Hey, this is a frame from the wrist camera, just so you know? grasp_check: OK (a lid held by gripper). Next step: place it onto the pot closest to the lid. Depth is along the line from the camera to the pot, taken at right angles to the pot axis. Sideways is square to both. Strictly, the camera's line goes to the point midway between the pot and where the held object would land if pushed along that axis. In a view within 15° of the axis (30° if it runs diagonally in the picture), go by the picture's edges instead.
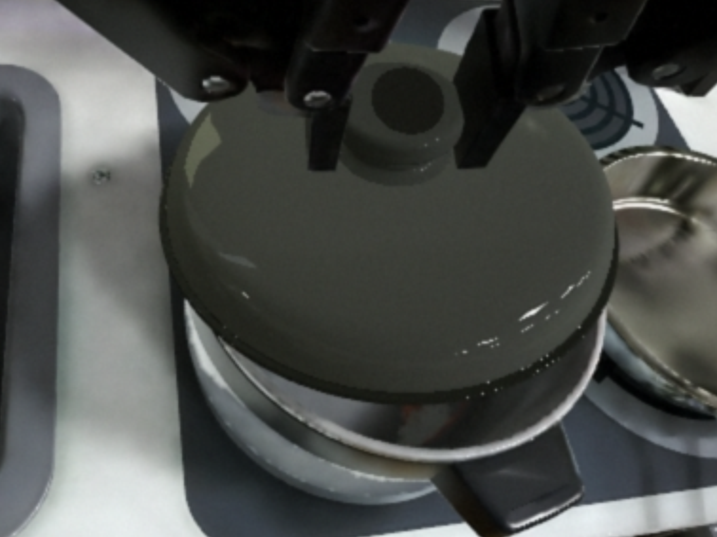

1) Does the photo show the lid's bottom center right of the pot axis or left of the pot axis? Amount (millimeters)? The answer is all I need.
left, 11 mm

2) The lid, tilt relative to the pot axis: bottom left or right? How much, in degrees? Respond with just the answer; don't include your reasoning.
right, 12.7°

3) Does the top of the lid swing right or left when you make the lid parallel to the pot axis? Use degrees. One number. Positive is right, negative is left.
12.7
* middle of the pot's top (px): (404, 240)
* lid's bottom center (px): (382, 201)
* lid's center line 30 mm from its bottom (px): (396, 116)
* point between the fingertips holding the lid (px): (391, 134)
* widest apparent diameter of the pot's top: 441 px
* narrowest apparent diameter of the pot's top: 346 px
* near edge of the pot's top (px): (305, 420)
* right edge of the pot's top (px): (603, 352)
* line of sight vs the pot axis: 38.4°
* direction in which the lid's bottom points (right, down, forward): [0.00, 0.66, 0.75]
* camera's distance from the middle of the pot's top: 20.2 cm
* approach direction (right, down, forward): [-0.18, 0.55, 0.81]
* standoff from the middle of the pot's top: 14 mm
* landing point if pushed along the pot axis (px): (368, 229)
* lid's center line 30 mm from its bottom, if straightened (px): (421, 129)
